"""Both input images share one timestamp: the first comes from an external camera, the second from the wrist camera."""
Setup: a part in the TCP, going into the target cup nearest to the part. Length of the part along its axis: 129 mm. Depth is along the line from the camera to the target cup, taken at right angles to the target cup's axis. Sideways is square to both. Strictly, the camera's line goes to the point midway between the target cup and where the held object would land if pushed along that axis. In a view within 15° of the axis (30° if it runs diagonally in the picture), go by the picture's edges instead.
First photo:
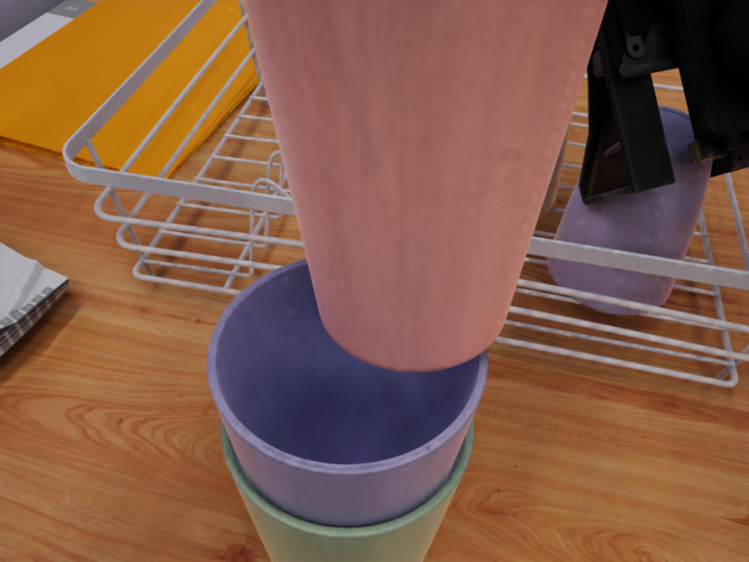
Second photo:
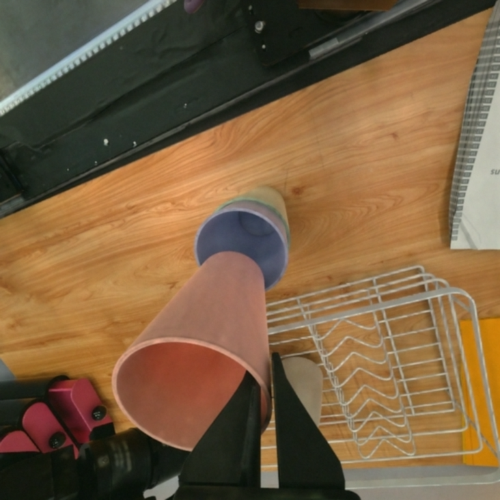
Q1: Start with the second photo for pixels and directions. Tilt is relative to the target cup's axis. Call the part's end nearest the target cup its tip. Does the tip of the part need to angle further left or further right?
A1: Further right
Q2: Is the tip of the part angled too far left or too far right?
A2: Too far left
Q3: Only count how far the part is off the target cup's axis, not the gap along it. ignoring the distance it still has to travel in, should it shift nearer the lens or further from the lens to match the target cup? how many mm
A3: nearer the lens, 26 mm
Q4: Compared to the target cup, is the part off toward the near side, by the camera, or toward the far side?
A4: Toward the far side, 26 mm.
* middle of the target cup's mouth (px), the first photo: (348, 347)
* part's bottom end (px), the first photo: (412, 305)
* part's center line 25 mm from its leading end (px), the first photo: (414, 245)
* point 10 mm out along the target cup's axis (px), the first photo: (348, 326)
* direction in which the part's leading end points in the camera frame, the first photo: [0.01, 0.75, 0.66]
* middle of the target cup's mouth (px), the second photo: (239, 254)
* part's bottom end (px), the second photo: (231, 279)
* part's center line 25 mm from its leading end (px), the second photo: (226, 294)
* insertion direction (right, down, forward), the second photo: [0.18, -0.39, 0.90]
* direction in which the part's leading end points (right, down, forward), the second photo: [0.11, -0.42, 0.90]
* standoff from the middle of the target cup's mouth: 3 mm
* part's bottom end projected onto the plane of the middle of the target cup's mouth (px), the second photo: (232, 278)
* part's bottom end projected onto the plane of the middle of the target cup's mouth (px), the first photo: (411, 311)
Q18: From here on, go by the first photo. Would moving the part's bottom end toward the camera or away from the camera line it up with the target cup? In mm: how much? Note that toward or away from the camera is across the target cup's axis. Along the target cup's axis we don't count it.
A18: 17 mm toward
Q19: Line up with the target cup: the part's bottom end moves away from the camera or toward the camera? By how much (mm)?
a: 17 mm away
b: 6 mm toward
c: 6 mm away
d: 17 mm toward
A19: d
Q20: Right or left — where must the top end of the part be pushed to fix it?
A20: It must be pushed to the right.
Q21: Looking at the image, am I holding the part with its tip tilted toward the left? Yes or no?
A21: No
